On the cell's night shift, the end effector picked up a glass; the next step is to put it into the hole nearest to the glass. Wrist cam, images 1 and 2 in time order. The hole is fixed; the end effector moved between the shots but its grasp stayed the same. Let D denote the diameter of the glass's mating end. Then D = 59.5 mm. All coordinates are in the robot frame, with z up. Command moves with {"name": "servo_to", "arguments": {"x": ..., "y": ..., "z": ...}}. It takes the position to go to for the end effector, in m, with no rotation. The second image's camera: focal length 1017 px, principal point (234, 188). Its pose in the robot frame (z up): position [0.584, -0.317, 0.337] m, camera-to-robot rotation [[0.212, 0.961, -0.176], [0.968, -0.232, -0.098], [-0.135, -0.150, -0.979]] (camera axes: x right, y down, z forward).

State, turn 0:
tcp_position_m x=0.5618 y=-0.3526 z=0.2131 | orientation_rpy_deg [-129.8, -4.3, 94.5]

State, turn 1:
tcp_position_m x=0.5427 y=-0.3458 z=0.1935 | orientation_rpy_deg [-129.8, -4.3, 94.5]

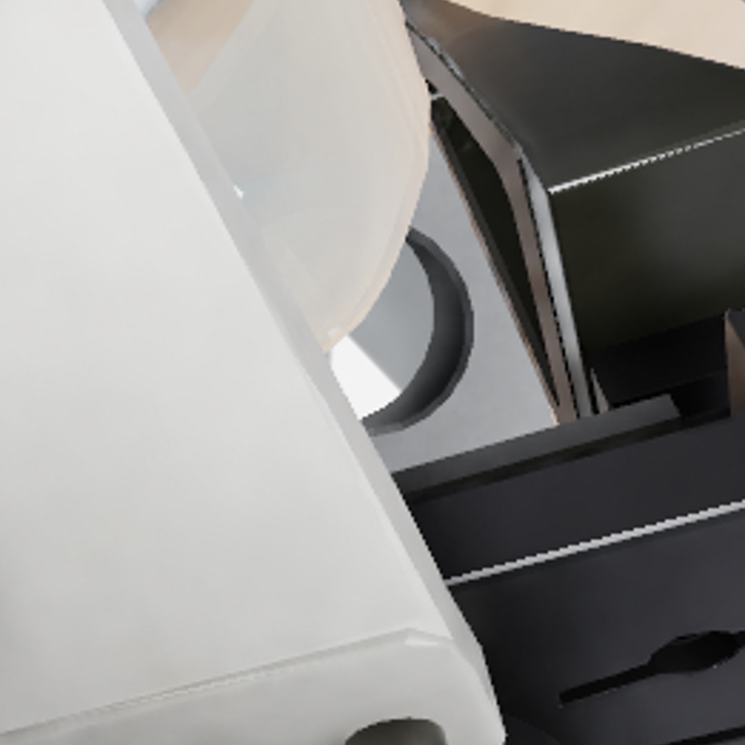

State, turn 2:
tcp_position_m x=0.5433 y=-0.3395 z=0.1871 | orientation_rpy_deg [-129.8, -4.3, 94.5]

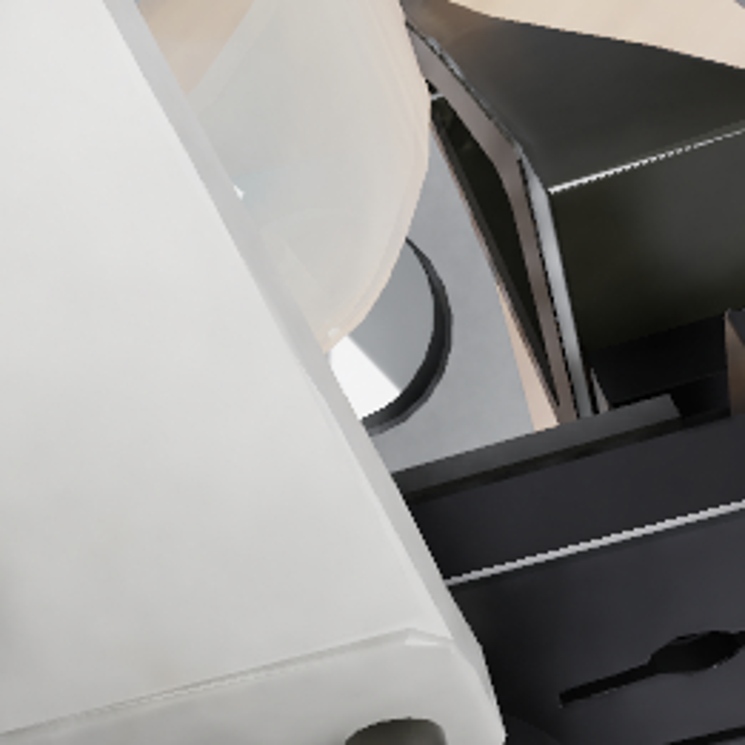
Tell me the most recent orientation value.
[-129.8, -4.3, 94.5]
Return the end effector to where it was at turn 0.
{"name": "servo_to", "arguments": {"x": 0.5618, "y": -0.3526, "z": 0.2131}}
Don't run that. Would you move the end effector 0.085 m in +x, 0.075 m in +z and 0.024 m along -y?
{"name": "servo_to", "arguments": {"x": 0.6283, "y": -0.3635, "z": 0.2621}}
